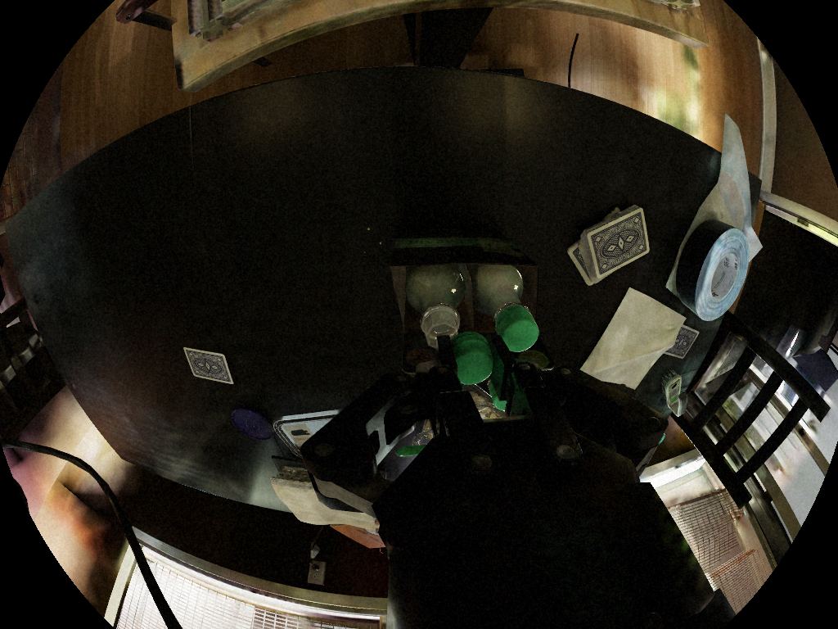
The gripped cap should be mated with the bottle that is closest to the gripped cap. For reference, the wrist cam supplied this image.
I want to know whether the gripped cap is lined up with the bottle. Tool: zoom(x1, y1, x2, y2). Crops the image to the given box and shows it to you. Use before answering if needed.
zoom(390, 280, 520, 410)
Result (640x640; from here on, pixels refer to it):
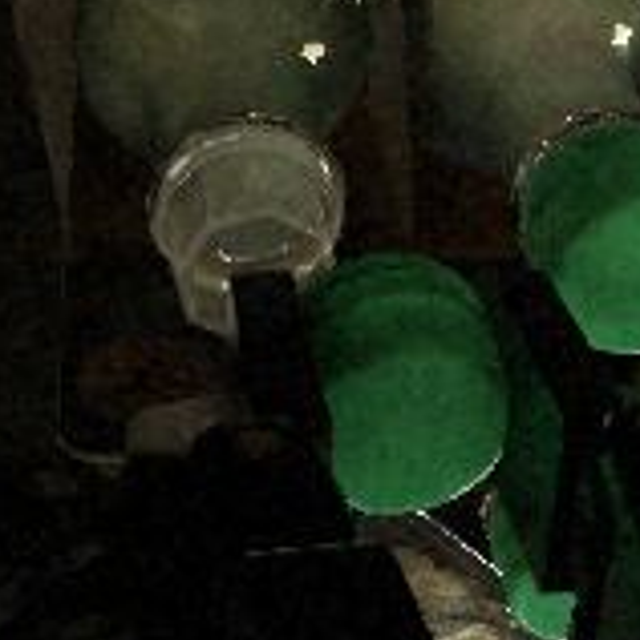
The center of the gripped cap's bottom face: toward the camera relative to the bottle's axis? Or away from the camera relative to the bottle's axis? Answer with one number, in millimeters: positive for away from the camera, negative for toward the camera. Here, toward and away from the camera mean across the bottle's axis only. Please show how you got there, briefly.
Leading end at (380, 338), bottle at (257, 277)
Gap along the axis ≈ 10.2 mm
Pushed straight on, it lands at (368, 289)
Its miss has a component of 33.5 px away from the camera
Scale that way ≈ 6.55 px/mm
Offset = 33.5 / 6.55 = 5.1 mm
So: 5.1
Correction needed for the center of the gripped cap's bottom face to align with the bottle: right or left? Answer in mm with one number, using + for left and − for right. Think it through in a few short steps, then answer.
Leading end at (380, 338), bottle at (257, 277)
Gap along the axis ≈ 10.2 mm
Pushed straight on, it lands at (368, 289)
Its miss has a component of 107.4 px right
Scale that way ≈ 8.07 px/mm
Offset = 107.4 / 8.07 = 13.3 mm
So: 13.3
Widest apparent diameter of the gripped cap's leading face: 209 px
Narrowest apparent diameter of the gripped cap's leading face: 164 px
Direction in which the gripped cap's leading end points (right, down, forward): [-0.02, -0.50, 0.87]
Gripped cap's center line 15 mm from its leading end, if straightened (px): (400, 418)
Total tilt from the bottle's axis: 0°
